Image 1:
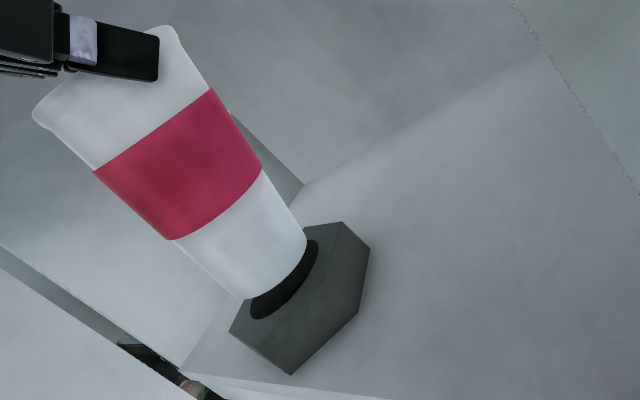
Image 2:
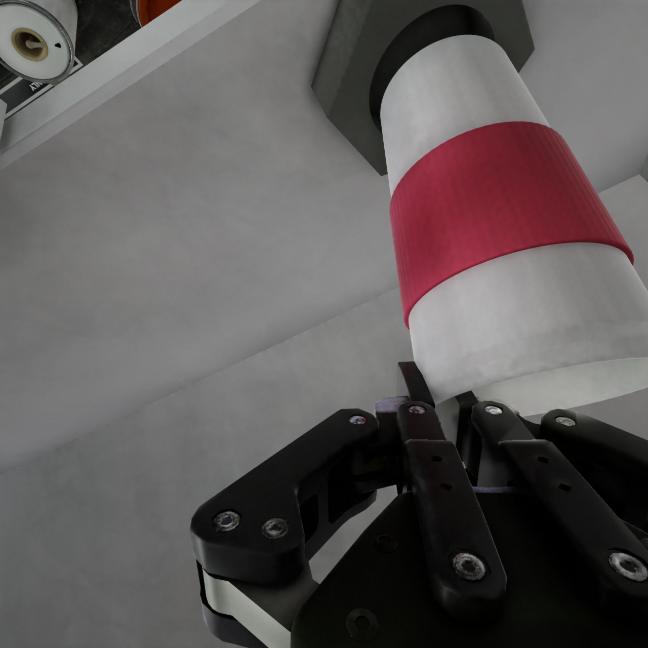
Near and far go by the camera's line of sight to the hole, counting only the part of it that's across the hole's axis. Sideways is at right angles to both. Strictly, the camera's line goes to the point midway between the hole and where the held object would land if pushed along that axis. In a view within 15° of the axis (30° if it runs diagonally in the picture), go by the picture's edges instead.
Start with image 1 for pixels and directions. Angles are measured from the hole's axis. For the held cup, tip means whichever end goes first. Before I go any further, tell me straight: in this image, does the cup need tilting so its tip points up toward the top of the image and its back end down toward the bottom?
Yes
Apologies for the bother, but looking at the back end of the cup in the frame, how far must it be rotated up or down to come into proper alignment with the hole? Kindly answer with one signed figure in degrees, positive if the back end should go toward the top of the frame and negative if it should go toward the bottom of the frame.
-8.1°
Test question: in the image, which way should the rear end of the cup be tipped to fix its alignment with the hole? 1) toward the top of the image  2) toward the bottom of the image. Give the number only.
2
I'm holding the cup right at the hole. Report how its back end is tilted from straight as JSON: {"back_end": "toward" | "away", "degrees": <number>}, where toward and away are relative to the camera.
{"back_end": "toward", "degrees": 9.7}
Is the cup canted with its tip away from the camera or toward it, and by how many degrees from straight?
Tip away from the camera, 9.7°
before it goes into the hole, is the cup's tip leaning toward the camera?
no
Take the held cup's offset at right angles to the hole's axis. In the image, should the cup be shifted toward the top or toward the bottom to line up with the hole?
Toward the bottom
